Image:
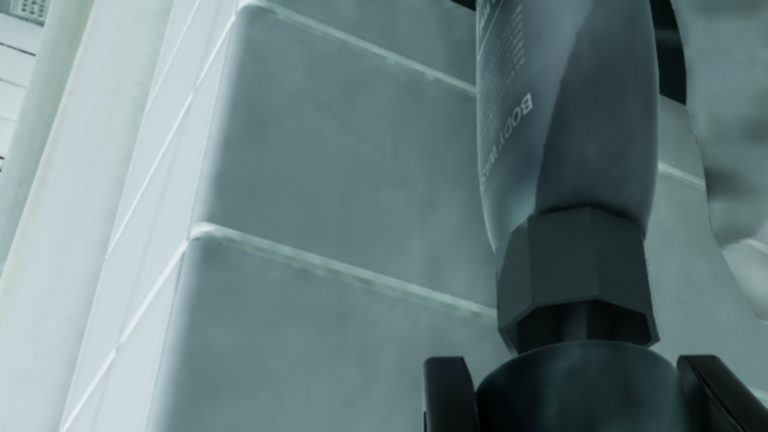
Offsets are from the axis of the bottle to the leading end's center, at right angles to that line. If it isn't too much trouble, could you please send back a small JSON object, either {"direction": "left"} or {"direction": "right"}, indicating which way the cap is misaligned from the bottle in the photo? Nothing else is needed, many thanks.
{"direction": "left"}

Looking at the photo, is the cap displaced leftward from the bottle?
Yes

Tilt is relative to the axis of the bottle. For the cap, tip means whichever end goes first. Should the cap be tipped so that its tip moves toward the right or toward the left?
Its tip should move toward the right.

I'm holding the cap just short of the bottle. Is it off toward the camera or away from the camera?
It's off toward the camera.

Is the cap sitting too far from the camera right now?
No
